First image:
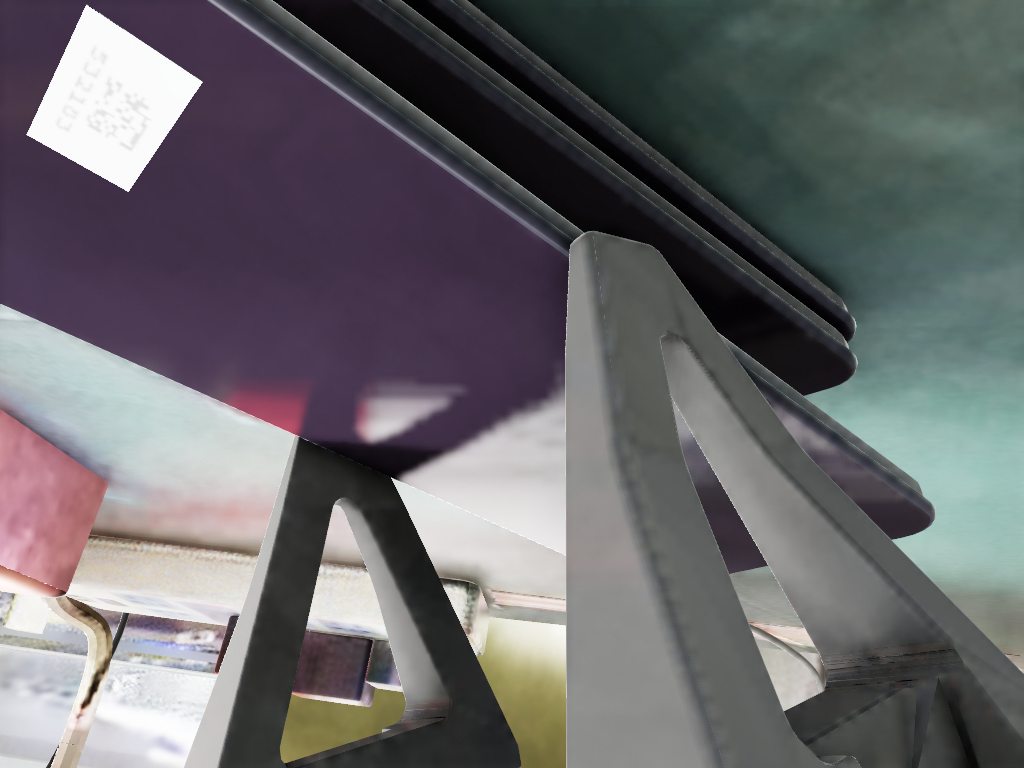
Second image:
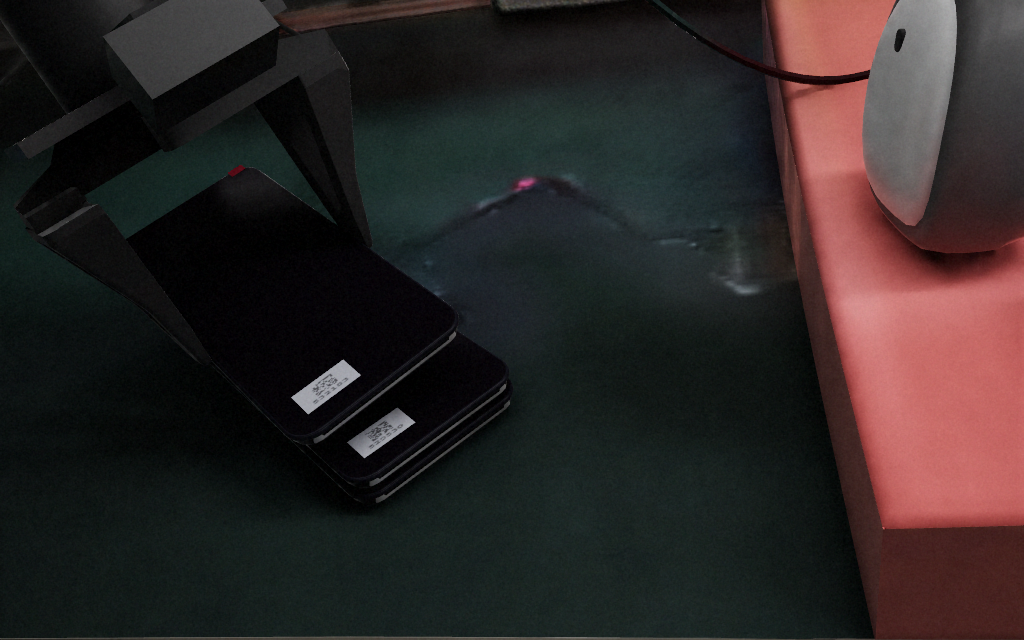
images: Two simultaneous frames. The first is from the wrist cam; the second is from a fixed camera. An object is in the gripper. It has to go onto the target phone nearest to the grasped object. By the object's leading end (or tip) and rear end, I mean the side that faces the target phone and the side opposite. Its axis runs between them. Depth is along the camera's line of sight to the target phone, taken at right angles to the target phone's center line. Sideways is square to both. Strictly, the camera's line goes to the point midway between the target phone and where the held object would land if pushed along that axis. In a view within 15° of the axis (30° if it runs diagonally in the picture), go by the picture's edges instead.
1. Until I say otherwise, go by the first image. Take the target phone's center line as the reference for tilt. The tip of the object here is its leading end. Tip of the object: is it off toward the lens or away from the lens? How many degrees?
Away from the lens, 6°
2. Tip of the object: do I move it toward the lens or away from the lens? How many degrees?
Toward the lens, 6°
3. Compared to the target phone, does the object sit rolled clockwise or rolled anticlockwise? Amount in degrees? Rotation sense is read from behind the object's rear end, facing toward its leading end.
clockwise, 1 deg
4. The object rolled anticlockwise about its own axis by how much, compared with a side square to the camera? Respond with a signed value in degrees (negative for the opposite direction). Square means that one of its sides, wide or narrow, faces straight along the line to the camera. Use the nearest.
-35
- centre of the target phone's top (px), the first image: (442, 261)
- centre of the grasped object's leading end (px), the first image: (496, 368)
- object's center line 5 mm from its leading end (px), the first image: (492, 392)
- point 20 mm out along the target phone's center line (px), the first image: (423, 355)
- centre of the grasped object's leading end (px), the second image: (276, 295)
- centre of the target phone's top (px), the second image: (321, 333)
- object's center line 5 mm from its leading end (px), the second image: (272, 287)
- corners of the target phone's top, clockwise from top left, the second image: (156, 304), (296, 222), (520, 369), (355, 489)
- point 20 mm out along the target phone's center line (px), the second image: (306, 296)
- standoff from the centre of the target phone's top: 20.6 mm
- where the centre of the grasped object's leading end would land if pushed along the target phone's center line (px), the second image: (292, 333)
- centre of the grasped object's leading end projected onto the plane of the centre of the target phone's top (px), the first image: (512, 271)
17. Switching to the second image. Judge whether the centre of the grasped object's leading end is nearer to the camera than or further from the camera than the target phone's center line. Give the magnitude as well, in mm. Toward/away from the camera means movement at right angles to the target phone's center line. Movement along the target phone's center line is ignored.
further, 7.4 mm
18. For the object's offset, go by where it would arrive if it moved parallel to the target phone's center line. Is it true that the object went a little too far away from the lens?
Yes
